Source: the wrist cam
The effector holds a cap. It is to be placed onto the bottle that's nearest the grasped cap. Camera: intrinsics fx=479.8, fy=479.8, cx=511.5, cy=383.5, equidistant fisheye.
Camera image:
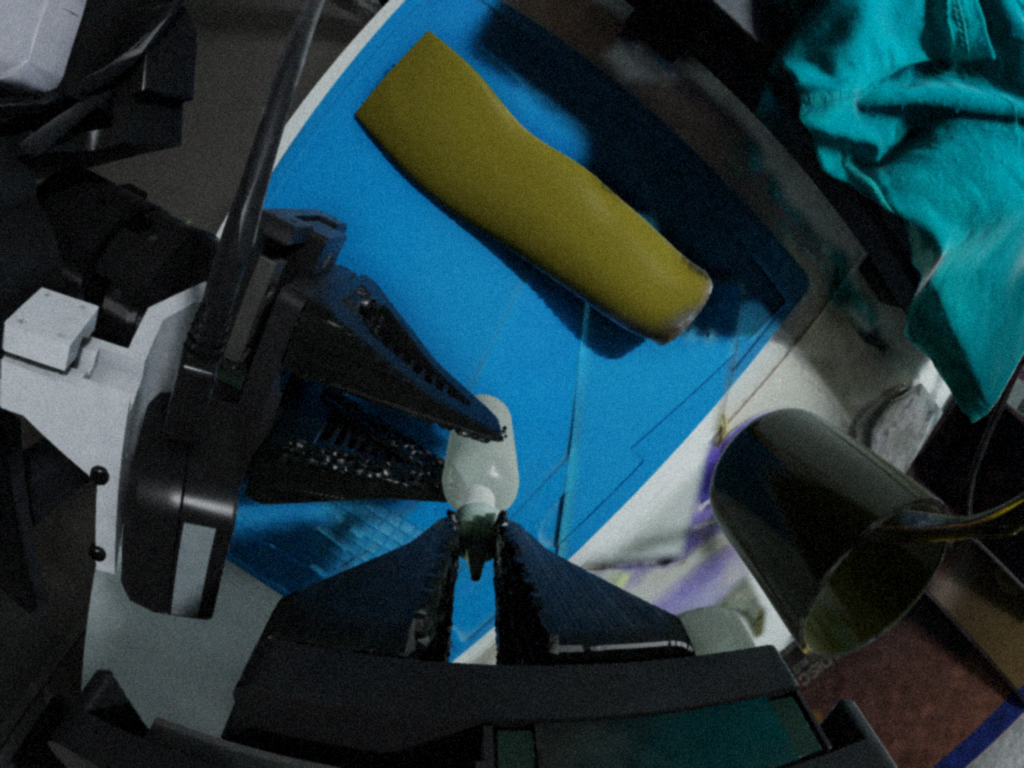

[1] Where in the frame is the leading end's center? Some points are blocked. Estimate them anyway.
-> (478, 520)
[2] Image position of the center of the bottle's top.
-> (477, 514)
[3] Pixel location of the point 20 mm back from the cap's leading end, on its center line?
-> (476, 568)
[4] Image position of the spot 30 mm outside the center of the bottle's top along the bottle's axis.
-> (475, 578)
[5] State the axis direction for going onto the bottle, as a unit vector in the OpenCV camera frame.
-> [-0.04, -0.31, 0.95]
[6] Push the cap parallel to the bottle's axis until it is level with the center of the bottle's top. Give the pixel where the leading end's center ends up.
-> (478, 514)
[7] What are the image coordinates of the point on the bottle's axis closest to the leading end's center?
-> (477, 520)
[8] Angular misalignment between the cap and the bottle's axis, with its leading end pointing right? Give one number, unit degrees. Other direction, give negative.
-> 0
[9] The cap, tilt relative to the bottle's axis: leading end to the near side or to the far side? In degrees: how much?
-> near side, 6°
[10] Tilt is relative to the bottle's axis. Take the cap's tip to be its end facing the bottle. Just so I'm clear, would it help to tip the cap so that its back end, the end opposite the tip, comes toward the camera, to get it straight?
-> Yes
